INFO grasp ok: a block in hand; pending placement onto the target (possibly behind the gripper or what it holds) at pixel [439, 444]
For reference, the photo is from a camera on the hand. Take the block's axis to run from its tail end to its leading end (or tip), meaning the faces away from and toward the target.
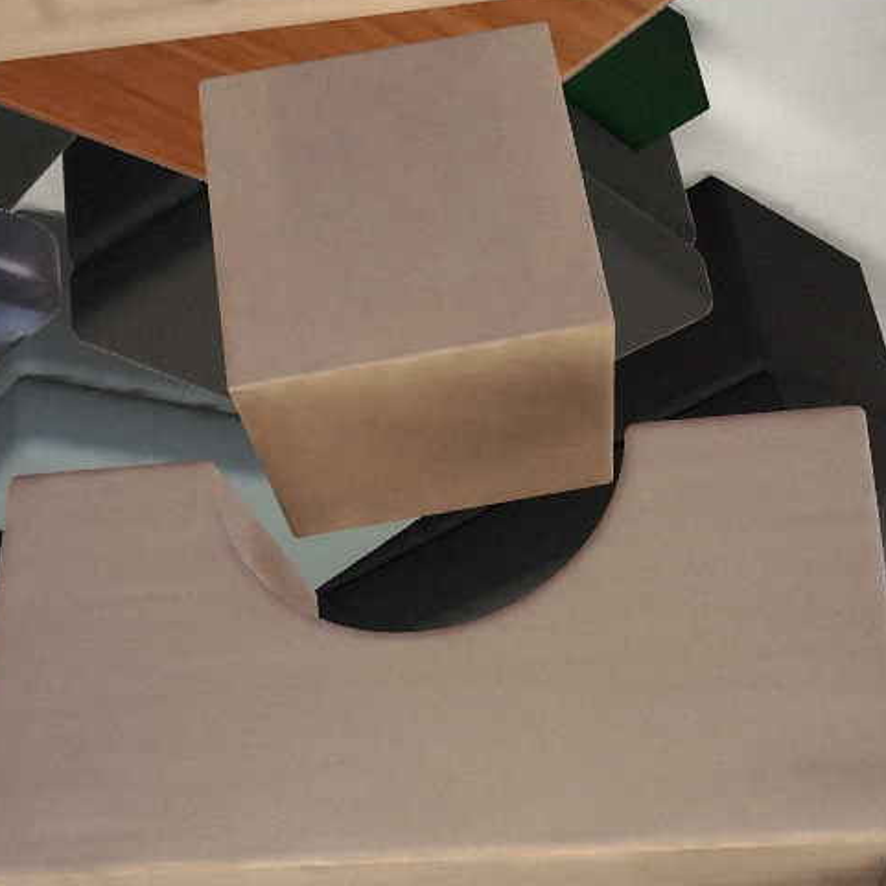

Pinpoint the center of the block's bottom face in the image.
x=458, y=516
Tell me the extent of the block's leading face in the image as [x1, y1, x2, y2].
[5, 399, 865, 604]
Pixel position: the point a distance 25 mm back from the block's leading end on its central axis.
x=458, y=847
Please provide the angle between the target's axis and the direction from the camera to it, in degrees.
64°
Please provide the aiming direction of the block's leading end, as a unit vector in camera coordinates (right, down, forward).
[-0.01, -0.89, 0.46]
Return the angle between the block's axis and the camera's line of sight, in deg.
68°
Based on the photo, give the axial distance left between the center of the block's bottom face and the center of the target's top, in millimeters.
8 mm
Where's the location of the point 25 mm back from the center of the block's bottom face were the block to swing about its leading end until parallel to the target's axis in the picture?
x=511, y=842
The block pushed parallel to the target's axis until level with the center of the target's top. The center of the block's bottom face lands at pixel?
x=443, y=425
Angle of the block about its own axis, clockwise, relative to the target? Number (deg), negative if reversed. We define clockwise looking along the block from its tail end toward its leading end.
-7
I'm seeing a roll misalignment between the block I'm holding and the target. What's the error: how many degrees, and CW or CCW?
7° CCW
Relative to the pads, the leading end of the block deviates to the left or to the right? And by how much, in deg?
0°
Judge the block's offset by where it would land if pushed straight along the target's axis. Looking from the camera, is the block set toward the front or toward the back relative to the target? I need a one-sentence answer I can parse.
It is set toward the front.
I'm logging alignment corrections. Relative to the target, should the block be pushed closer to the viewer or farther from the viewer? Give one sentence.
It should be pushed farther from the viewer.
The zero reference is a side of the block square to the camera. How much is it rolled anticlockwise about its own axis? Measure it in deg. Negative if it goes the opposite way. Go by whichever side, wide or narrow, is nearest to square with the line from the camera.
+11
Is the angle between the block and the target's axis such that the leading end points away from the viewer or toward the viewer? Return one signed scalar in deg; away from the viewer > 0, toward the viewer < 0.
-1
